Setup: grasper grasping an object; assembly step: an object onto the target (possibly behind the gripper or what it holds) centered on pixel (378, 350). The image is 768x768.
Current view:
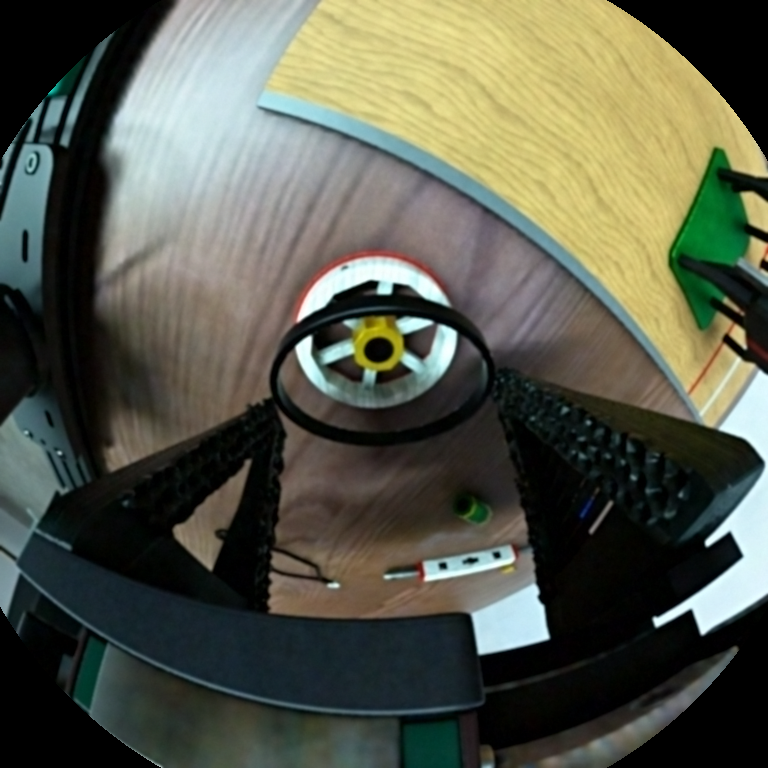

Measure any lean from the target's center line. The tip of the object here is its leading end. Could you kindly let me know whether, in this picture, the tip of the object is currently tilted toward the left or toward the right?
The tip is tilted toward the right.

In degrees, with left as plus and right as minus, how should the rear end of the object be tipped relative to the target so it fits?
-5°

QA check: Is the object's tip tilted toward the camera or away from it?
The tip is tilted 16° toward the camera.
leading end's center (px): [382, 383]
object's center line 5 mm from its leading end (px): [383, 395]
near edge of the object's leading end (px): [362, 294]
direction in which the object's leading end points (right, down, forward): [-0.04, -0.80, 0.60]
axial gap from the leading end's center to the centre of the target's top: 20.9 mm
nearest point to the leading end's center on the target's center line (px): [384, 382]
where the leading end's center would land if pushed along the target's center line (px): [377, 351]
